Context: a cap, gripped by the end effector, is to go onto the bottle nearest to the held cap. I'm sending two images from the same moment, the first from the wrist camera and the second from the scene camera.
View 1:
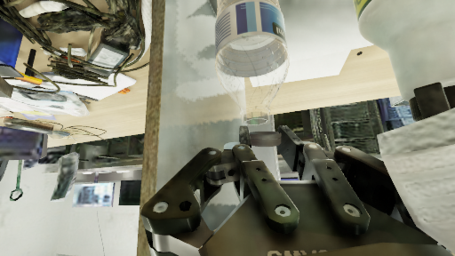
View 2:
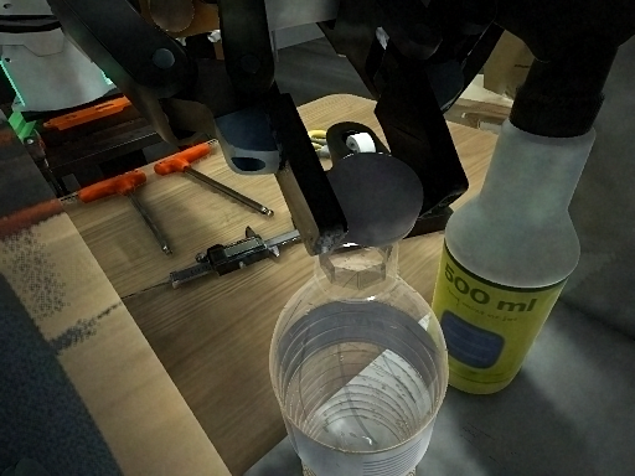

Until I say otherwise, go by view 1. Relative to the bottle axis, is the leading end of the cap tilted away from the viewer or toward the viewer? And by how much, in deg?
Toward, 19°

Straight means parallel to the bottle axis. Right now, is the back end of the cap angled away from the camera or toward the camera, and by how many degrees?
Away from the camera, 19 degrees

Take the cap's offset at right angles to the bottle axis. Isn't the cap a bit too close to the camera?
Yes

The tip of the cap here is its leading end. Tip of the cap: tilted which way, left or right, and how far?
4° to the right
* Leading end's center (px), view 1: [264, 132]
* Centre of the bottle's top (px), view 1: [255, 122]
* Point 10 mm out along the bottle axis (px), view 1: [256, 133]
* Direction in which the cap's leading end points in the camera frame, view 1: [-0.03, -1.00, -0.08]
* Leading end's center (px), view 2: [368, 207]
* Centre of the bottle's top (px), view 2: [355, 248]
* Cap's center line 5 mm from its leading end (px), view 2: [371, 195]
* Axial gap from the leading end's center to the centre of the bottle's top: 10.5 mm
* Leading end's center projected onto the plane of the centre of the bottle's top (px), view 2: [368, 236]
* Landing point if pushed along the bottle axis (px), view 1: [263, 120]
